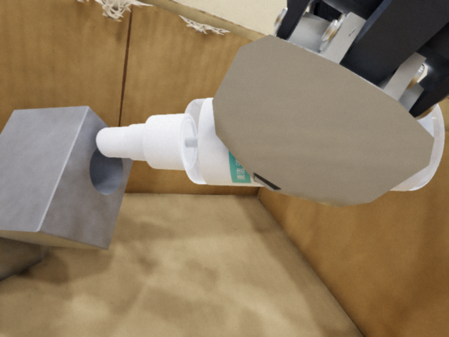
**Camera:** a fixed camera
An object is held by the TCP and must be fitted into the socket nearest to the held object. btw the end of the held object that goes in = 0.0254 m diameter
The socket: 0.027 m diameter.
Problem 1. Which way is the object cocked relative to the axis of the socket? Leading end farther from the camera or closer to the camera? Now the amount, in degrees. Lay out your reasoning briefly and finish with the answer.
If it were straight, the object would be seen about 53° from end-on
It's seen about 53° from end-on
Its back end leans 53 - 53 = 0°
=> 0 degrees
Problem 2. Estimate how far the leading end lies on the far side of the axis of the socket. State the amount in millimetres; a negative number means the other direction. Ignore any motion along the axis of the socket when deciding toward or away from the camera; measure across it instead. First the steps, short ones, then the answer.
Leading end at (105, 142), socket at (108, 169)
Gap along the axis ≈ 3.0 mm
Pushed straight in, it lands at (100, 142)
Its miss has a component of 6.8 px closer to the camera
Scale that way ≈ 1.29 px/mm
Offset = 6.8 / 1.29 = 5.3 mm
=> -5.3
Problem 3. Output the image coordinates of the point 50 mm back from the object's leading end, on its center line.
(200, 142)
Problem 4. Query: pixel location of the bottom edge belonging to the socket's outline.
(108, 194)
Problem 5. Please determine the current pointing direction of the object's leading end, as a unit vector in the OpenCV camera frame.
[-0.98, -0.02, 0.20]
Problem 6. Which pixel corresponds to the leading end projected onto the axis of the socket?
(113, 169)
